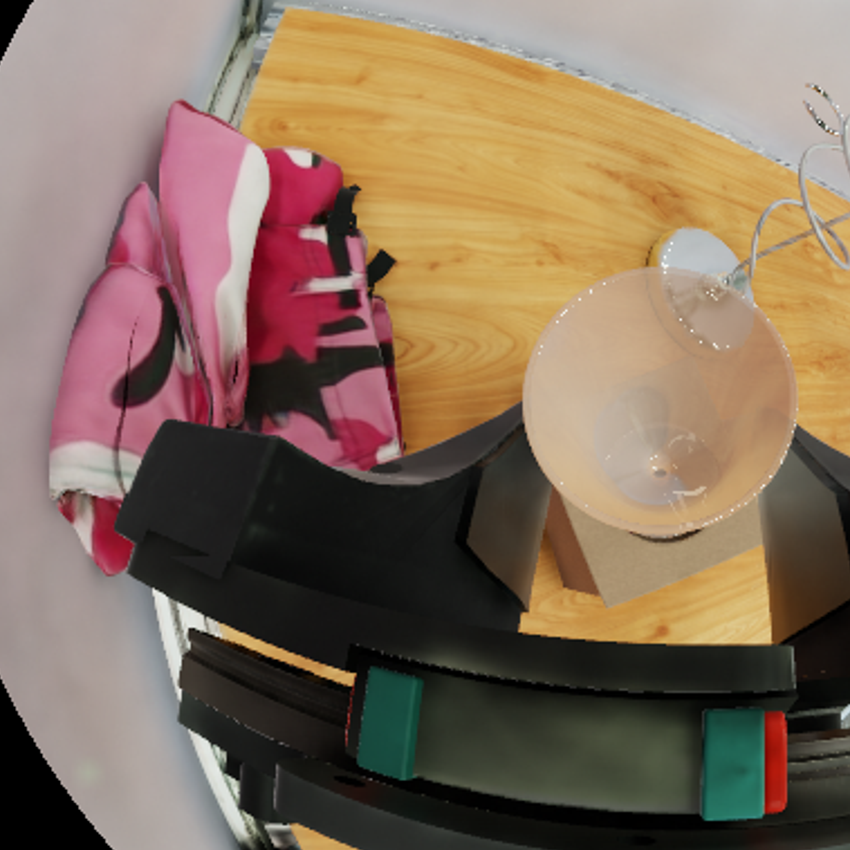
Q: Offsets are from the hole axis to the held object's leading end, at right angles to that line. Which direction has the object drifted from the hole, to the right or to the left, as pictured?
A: It has drifted to the left.
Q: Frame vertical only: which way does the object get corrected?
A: Toward the bottom
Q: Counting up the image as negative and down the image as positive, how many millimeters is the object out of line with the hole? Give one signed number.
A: -3.1 mm
